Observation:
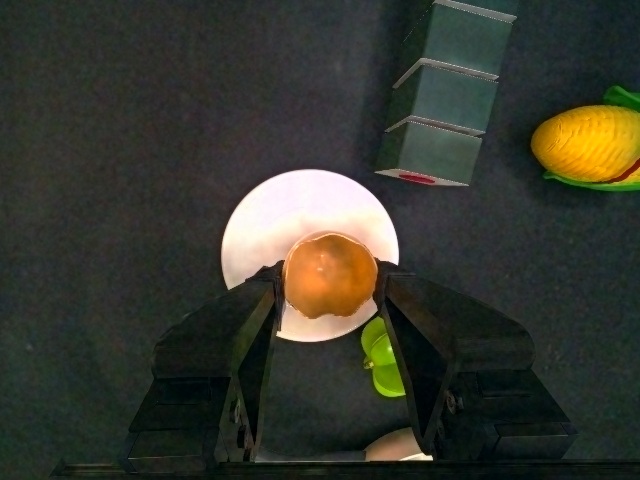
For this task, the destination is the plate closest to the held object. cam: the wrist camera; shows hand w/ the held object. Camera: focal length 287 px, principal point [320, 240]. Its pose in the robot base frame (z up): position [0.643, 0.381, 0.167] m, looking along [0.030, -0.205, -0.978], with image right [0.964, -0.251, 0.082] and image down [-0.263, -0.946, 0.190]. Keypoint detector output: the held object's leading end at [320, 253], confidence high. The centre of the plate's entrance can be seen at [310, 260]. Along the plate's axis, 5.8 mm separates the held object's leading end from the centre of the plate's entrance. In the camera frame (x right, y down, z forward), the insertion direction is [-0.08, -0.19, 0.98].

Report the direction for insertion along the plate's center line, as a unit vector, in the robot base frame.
[0.00, 0.00, -1.00]

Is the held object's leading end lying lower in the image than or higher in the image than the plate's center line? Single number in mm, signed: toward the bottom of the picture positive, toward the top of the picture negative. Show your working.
Leading end at [320, 253], plate at [310, 260]
Gap along the axis ≈ 5.8 mm
Pushed straight in, it lands at [319, 251]
Its miss has a component of 9.3 px toward the top of the picture
Scale that way ≈ 1.74 px/mm
Offset = 9.3 / 1.74 = 5.3 mm
Final answer: -5.3

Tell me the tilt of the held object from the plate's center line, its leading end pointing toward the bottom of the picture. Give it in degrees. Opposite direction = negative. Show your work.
Leading end at [320, 253]
30 mm back along its center line: [331, 281]
If it were straight, that would be at [326, 269]
The difference has a component of 12.3 px toward the bottom of the picture
At about 2.18 px/mm, that's 12.3 / 2.18 = 5.6 mm
Its tail end leans asin(5.6 / 30) = 11° that way, so its leading end points toward the top of the picture
Final answer: -11

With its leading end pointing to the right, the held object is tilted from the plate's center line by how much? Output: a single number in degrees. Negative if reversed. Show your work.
Leading end at [320, 253]
30 mm back along its center line: [331, 281]
If it were straight, that would be at [326, 269]
The difference has a component of 5.1 px to the right
At about 2.26 px/mm, that's 5.1 / 2.26 = 2.3 mm
Its tail end leans asin(2.3 / 30) = 4° that way, so its leading end points to the left
Final answer: -4

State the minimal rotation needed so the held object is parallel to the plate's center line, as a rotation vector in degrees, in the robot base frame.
[-12, -1, 0]

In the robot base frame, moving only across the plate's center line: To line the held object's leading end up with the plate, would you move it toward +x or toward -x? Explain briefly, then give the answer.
Move to the right ≈ -4.9 mm, along [0.97, -0.25, 0.00]
Move toward the bottom of the picture ≈ 5.4 mm, along [-0.25, -0.97, 0.00]
x: -4.9 × 0.97 + 5.4 × -0.25 = -6.1 mm
Final answer: -x

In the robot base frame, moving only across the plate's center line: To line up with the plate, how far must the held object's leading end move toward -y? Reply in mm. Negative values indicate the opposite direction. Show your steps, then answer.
Move to the right ≈ -4.9 mm, along [0.97, -0.25, 0.00]
Move toward the bottom of the picture ≈ 5.4 mm, along [-0.25, -0.97, 0.00]
y: -4.9 × -0.25 + 5.4 × -0.97 = -4.0 mm
Final answer: 4.0
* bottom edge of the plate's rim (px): [311, 334]
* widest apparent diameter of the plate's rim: 159 px
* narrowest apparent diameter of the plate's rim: 154 px
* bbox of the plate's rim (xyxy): [229, 180, 388, 333]
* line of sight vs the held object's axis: 26 degrees
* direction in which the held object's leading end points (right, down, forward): [-0.16, -0.37, 0.92]
